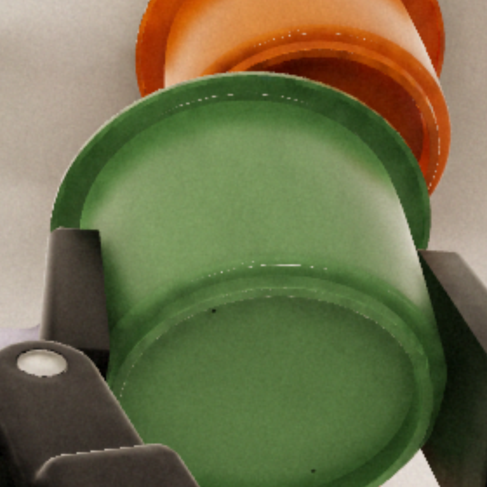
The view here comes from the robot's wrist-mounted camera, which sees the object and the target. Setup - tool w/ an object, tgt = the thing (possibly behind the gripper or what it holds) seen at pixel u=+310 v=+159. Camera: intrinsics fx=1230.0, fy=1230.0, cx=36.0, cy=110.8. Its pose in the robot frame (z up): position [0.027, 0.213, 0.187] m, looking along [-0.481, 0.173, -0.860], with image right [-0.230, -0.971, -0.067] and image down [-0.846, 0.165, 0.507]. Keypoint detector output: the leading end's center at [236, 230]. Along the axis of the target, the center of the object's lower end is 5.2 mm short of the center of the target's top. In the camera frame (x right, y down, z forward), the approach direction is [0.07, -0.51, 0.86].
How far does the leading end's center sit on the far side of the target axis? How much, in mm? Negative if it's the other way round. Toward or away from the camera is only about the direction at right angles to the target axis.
6.8
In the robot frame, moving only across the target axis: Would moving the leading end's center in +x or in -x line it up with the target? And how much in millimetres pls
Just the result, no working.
6.8 mm +x
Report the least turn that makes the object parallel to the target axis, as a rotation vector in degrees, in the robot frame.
[-2, 1, 0]
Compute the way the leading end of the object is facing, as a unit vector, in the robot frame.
[0.02, 0.03, -1.00]
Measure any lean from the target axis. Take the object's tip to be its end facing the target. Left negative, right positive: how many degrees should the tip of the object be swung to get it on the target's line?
2°
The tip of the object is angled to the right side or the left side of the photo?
It is angled to the left side.
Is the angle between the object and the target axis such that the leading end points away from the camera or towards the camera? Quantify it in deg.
1 deg towards
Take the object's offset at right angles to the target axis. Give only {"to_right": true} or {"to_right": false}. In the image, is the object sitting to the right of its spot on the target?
{"to_right": false}
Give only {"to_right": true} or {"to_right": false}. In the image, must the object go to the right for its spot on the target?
{"to_right": true}
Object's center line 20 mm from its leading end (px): [252, 320]
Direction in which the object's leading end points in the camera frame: [0.03, -0.52, 0.85]
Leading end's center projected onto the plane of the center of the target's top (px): [234, 209]
